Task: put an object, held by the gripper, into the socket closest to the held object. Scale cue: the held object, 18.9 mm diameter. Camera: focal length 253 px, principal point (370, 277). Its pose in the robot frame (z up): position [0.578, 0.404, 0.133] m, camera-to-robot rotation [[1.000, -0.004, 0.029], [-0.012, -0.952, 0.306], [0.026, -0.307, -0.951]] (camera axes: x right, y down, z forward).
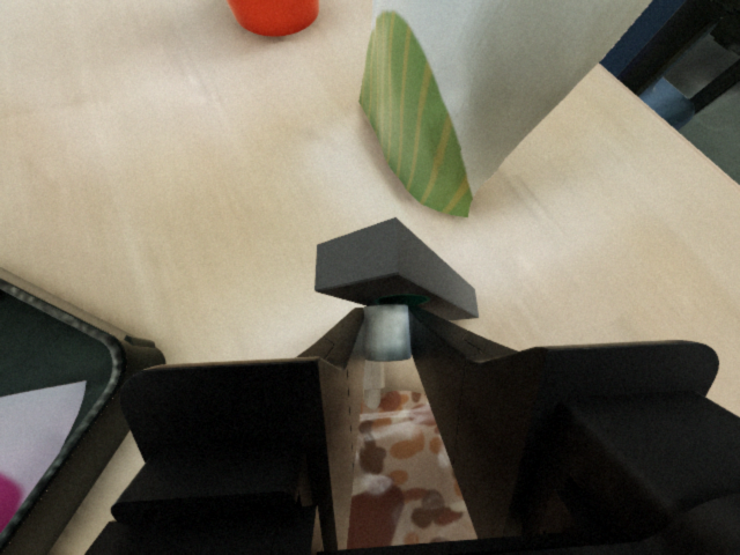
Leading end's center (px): (385, 306)
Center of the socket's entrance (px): (401, 300)
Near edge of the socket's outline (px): (402, 295)
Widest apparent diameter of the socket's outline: 49 px
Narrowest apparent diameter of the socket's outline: 11 px
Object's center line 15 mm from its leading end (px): (387, 342)
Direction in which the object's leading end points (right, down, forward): [-0.03, -0.98, 0.21]
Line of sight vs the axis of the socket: 77.6 degrees
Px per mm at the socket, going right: 2.5
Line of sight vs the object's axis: 84.5 degrees
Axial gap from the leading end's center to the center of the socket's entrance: 1.2 mm
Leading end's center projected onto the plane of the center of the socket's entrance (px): (385, 303)
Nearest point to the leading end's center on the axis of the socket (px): (402, 303)
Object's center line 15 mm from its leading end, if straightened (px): (386, 342)

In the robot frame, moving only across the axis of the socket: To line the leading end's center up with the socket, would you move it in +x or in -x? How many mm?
6.4 mm +x

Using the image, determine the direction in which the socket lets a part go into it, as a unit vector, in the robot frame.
[0.00, 1.00, 0.00]

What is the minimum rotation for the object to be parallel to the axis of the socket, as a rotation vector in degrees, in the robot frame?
[-6, 0, -1]

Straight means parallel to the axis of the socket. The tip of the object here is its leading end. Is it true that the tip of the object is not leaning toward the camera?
No

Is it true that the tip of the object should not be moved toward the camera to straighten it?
Yes
